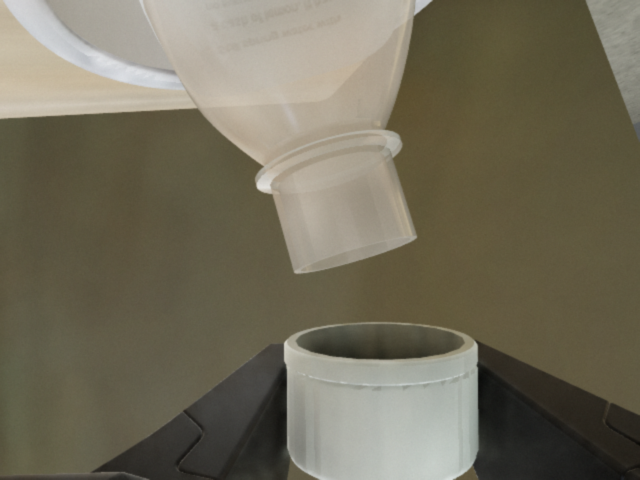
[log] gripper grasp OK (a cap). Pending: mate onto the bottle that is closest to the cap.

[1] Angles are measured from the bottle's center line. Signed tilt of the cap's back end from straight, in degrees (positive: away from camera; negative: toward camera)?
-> +10°

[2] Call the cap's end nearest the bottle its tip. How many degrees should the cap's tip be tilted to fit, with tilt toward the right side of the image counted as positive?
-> -15°

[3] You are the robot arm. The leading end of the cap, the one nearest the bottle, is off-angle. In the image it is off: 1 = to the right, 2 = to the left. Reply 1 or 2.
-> 1

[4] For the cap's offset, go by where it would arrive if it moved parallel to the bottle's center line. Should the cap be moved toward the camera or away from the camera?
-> away from the camera
